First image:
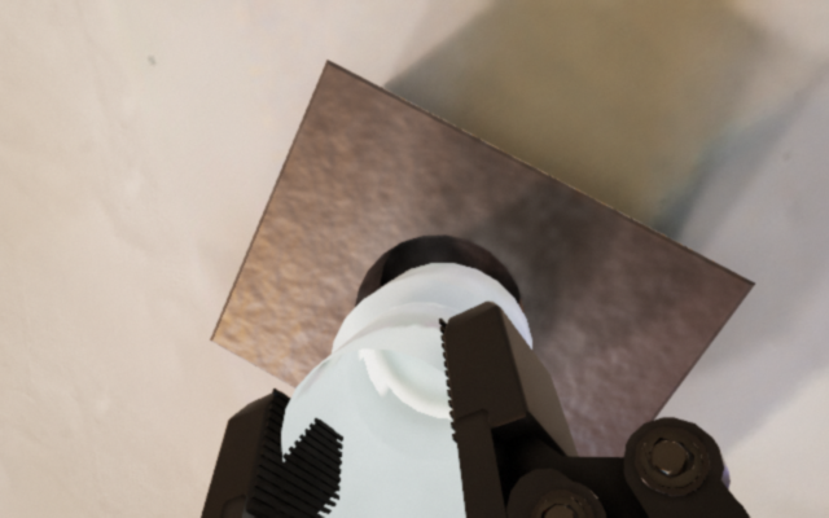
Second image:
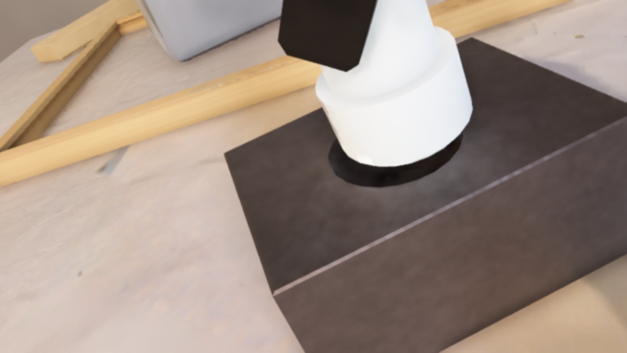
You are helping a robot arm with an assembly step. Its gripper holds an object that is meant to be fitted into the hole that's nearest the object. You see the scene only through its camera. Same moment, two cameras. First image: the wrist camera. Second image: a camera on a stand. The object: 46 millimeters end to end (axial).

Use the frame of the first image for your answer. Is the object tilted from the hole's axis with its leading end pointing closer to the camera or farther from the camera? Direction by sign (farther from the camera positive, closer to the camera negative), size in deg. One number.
+1
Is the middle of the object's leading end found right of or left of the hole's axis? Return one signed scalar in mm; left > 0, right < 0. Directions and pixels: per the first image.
-3.6
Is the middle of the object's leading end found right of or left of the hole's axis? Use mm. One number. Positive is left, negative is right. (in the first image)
-3.6
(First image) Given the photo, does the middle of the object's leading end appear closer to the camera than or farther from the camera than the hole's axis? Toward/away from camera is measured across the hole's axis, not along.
Farther
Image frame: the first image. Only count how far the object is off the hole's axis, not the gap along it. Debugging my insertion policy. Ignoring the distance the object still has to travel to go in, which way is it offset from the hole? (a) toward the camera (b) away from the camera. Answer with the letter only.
b
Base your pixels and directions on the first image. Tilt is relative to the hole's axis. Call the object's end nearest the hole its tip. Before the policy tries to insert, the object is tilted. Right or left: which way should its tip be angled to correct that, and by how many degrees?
Left, 5 degrees
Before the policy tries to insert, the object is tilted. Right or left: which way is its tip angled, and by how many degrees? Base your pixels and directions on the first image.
Right, 5 degrees
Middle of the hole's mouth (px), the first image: (436, 321)
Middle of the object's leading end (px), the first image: (445, 346)
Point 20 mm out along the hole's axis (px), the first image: (423, 356)
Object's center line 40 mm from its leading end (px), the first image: (392, 440)
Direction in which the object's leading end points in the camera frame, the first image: [0.25, -0.17, 0.95]
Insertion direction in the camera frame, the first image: [0.17, -0.21, 0.96]
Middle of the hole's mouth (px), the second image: (392, 142)
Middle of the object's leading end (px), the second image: (405, 125)
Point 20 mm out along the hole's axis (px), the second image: (375, 81)
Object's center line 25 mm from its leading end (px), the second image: (376, 47)
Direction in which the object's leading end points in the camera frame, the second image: [0.40, 0.72, 0.57]
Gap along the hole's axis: 4.8 mm
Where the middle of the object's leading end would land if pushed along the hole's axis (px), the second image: (408, 139)
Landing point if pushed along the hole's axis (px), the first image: (448, 338)
